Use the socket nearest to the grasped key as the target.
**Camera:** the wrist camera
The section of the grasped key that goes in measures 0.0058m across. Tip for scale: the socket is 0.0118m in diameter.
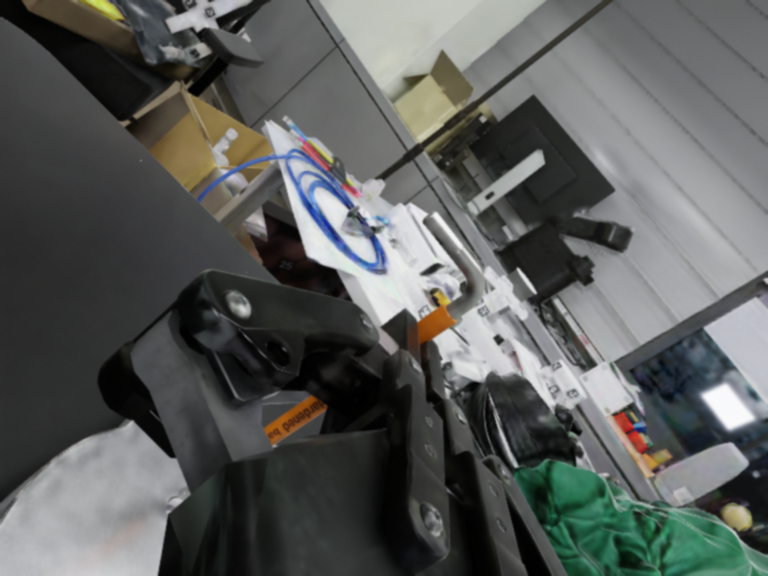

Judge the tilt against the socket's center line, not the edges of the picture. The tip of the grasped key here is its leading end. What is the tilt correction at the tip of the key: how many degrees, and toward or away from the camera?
2° toward the camera
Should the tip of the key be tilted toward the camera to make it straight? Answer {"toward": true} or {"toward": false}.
{"toward": true}
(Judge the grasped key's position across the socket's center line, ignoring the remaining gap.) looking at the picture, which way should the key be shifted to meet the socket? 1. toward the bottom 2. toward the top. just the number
1
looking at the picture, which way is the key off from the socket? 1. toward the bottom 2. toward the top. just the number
2
